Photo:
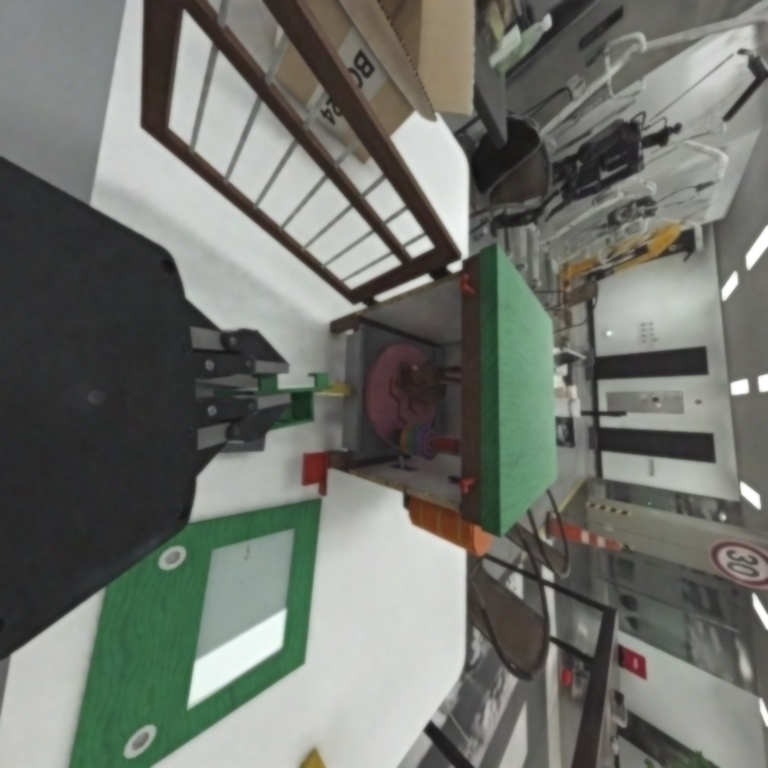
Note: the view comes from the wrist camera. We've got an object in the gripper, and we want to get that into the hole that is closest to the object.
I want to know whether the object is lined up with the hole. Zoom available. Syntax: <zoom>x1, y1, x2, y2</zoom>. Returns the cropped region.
<zoom>110, 280, 370, 540</zoom>
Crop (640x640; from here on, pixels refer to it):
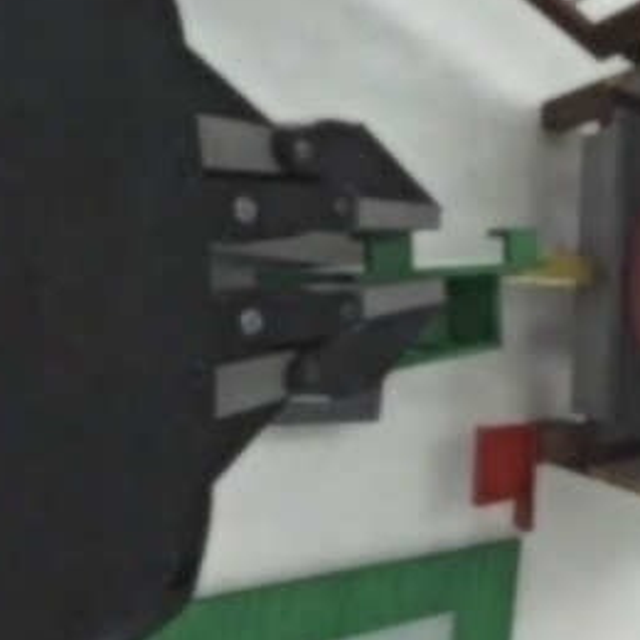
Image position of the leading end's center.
[364, 311]
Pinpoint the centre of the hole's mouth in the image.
[237, 308]
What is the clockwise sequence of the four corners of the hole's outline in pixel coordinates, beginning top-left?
[105, 235], [358, 267], [343, 367], [80, 361]
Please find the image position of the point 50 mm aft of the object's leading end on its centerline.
[461, 318]
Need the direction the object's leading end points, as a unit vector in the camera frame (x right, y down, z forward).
[-0.83, 0.01, 0.55]
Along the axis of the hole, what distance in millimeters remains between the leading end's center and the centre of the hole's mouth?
Hard to tell when looking along the axis: about 24 to 50 mm. A side view would settle it.
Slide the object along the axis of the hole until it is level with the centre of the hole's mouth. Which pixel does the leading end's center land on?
[337, 310]
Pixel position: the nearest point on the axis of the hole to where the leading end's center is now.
[256, 310]
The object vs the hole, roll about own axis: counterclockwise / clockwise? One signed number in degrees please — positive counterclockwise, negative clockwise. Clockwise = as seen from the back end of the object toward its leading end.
11
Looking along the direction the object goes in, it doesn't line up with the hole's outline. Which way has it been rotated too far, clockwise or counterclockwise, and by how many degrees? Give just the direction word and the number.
counterclockwise 11
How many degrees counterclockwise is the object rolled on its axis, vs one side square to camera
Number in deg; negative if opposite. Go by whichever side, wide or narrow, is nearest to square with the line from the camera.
11
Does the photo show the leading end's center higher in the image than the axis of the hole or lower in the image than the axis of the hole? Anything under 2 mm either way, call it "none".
none
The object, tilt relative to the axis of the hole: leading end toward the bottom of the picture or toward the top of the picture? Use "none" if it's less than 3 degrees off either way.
none
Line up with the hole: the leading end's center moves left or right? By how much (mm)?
left, 30.2 mm
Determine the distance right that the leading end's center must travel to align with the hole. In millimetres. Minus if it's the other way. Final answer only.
-30.2
